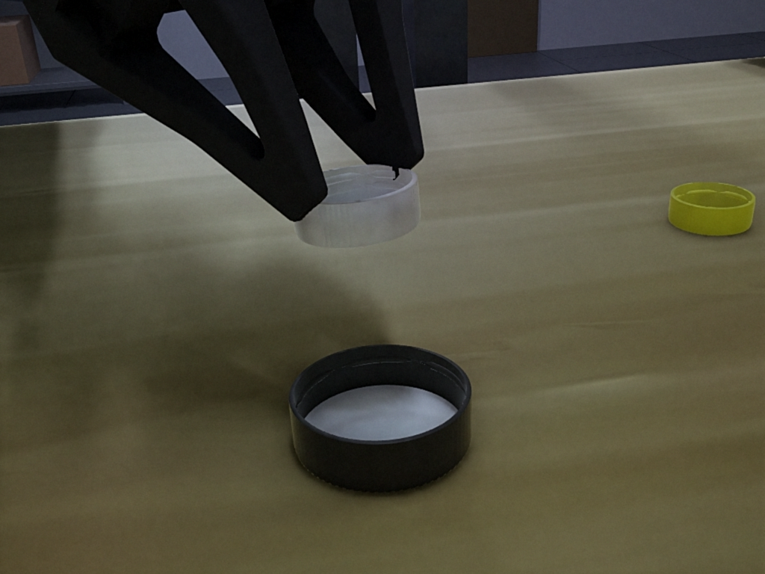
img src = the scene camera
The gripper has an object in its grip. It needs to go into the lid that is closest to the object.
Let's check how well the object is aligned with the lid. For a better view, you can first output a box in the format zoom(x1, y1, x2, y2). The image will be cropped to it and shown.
zoom(150, 100, 560, 510)
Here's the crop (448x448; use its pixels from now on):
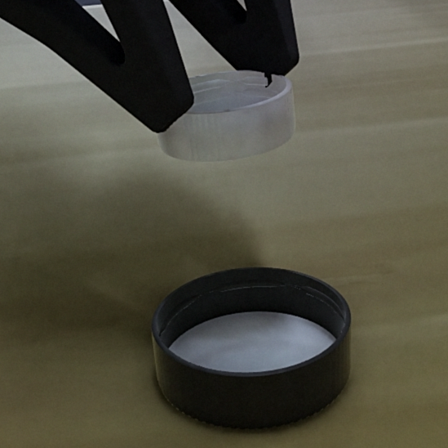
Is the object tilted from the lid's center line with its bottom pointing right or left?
right
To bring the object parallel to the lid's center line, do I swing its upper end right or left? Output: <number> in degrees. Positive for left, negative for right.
-3.3
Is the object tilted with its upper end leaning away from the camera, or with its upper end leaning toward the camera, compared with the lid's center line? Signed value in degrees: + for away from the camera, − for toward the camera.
2.3
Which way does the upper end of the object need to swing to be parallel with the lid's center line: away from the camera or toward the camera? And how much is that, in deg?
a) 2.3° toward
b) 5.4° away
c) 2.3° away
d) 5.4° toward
a
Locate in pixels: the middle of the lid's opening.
(251, 315)
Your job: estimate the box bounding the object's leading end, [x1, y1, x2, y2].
[158, 116, 295, 164]
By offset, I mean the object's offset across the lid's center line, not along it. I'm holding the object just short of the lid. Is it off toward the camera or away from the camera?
It's off away from the camera.
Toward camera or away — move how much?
18 mm toward the camera.
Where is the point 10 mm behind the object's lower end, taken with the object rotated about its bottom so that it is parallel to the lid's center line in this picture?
(224, 94)
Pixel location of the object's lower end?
(227, 138)
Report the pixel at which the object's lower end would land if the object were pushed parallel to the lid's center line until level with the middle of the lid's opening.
(235, 274)
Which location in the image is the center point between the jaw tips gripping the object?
(230, 97)
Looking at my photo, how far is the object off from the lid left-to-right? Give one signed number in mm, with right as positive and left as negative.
-3 mm
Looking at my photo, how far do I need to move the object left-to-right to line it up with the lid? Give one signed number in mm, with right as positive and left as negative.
+3 mm
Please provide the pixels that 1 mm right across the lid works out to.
4.6
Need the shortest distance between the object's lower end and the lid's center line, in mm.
18 mm
